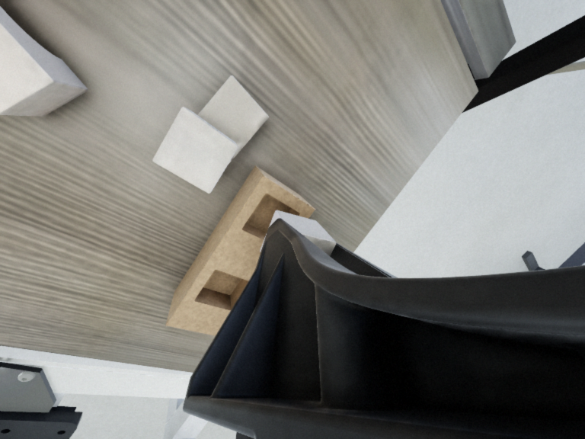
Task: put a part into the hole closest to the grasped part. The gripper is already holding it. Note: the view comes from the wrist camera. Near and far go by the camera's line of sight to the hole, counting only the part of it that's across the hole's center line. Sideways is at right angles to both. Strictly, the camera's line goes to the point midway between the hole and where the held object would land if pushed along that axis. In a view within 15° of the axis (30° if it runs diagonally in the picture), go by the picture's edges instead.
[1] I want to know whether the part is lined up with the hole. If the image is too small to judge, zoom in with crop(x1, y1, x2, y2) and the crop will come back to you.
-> crop(200, 170, 330, 300)
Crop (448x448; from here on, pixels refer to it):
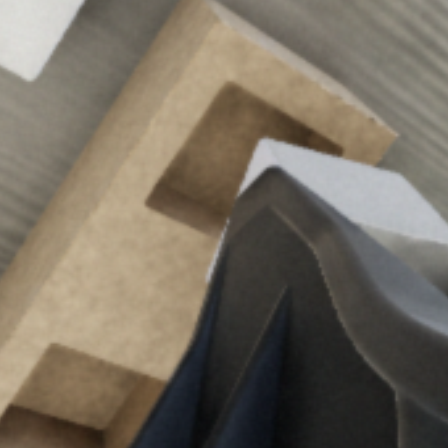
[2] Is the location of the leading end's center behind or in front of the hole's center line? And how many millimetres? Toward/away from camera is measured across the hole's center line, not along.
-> 5.9 mm behind
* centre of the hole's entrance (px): x=247, y=176
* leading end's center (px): x=305, y=226
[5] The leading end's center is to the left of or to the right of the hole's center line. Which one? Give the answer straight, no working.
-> right
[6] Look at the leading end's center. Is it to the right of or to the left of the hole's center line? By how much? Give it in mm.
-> 4.7 mm right
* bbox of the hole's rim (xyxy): [142, 77, 346, 263]
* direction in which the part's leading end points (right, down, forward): [-0.28, -0.39, 0.87]
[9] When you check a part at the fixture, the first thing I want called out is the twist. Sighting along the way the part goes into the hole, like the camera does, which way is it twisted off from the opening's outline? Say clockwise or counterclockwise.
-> counterclockwise
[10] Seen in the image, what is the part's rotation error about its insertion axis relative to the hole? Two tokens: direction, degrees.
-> anticlockwise 14
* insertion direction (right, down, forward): [-0.30, -0.39, 0.87]
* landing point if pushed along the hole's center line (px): x=280, y=186
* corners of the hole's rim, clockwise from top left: x=227, y=77, x=346, y=149, x=264, y=263, x=142, y=204
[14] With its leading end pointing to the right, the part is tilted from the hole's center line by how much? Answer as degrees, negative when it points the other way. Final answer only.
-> +1
